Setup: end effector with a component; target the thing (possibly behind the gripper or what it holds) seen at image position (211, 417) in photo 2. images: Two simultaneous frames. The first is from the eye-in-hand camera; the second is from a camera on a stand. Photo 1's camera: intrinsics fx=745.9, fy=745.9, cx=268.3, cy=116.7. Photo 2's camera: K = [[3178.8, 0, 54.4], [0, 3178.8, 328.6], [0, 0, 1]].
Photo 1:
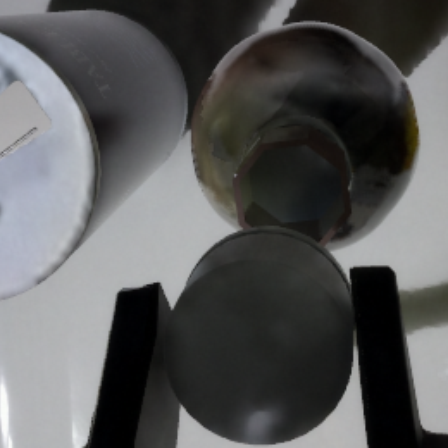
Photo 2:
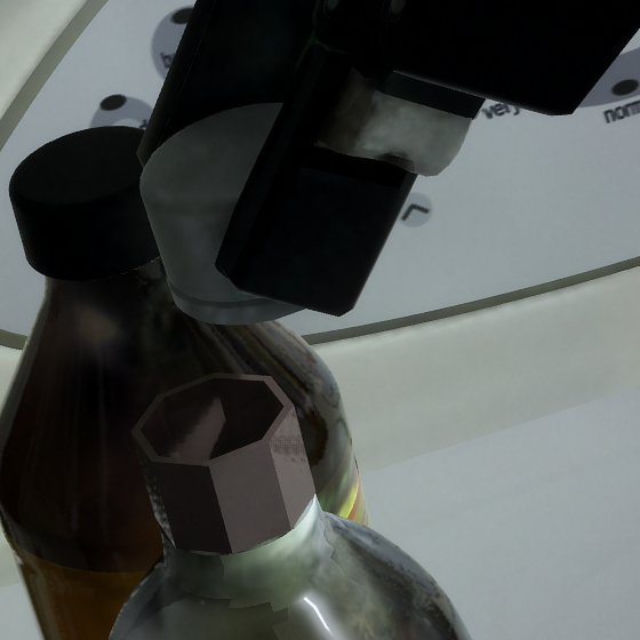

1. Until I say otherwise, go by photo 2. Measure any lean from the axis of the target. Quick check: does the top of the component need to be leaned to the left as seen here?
No.

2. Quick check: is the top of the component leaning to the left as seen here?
Yes.

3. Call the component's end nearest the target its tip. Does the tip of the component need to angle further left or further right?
Further left

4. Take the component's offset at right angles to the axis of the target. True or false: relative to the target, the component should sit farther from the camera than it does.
True

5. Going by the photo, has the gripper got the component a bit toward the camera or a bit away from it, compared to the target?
A bit toward the camera, 1 mm.

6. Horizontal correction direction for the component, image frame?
left

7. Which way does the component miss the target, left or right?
right

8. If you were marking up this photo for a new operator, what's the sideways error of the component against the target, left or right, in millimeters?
Right, 14 mm
